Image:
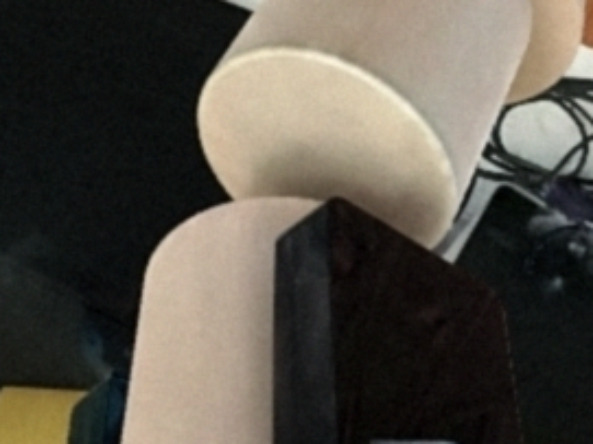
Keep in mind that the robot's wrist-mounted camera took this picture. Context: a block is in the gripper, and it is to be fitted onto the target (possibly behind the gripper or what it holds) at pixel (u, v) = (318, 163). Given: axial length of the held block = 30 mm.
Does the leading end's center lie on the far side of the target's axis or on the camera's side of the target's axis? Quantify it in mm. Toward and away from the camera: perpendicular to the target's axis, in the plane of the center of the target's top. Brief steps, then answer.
Leading end at [284, 293], target at [318, 163]
Gap along the axis ≈ 8.0 mm
Pushed straight on, it lands at [314, 237]
Its miss has a component of 65.3 px away from the camera
Scale that way ≈ 6.13 px/mm
Offset = 65.3 / 6.13 = 10.7 mm
Answer: 10.7 mm to the far side
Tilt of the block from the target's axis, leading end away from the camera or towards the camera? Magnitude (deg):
8° away
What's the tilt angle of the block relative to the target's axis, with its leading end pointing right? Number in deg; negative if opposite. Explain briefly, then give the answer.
Leading end at [284, 293]
10 mm back along its center line: [281, 378]
If it were straight, that would be at [243, 370]
The difference has a component of 37.4 px right
At about 10.73 px/mm, that's 37.4 / 10.73 = 3.5 mm
Its back end leans asin(3.5 / 10) = 20° that way, so its leading end points left
Answer: -20
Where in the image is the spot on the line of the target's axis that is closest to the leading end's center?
[287, 218]
